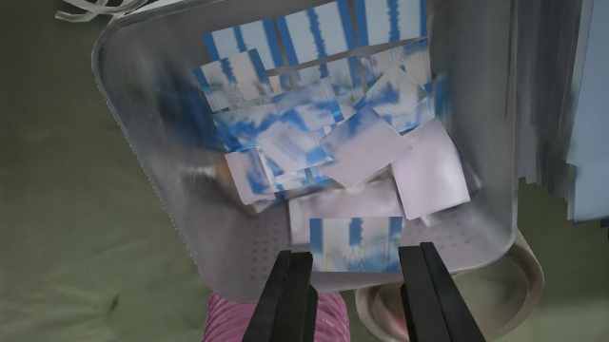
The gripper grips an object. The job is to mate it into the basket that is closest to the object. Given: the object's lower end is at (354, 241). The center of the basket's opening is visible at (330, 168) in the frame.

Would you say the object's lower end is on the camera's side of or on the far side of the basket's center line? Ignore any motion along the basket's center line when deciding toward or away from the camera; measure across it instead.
Far side

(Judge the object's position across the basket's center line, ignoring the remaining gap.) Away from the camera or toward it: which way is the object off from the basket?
away

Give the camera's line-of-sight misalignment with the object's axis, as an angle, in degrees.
34°

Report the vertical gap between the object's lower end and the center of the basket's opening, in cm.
2.07 cm

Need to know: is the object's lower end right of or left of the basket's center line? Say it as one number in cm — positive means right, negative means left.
0.58

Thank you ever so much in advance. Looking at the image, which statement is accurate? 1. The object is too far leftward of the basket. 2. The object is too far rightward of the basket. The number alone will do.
2

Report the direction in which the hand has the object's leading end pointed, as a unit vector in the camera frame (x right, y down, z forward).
[0.02, -0.43, 0.90]

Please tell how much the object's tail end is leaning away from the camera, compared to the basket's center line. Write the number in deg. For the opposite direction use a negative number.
-10

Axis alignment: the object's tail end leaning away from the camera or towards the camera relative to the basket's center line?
Towards

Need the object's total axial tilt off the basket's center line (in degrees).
10°
